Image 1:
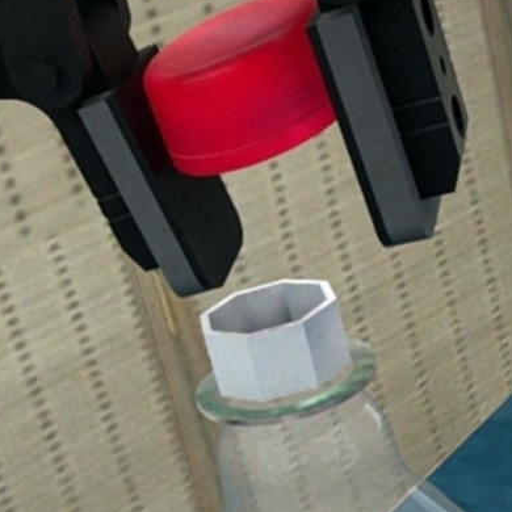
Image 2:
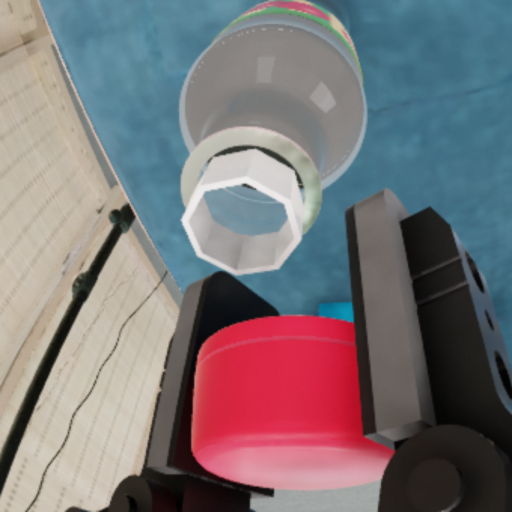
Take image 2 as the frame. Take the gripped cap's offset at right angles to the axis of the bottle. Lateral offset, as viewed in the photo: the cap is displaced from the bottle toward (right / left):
Right
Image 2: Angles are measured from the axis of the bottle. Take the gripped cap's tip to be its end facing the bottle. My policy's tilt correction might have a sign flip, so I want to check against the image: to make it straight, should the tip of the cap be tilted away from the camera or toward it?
The tip should be tilted away from the camera.
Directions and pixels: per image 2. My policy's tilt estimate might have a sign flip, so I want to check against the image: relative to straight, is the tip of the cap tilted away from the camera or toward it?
The tip is tilted toward the camera.
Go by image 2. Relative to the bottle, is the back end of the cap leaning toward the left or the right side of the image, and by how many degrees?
Toward the right side, 3 degrees
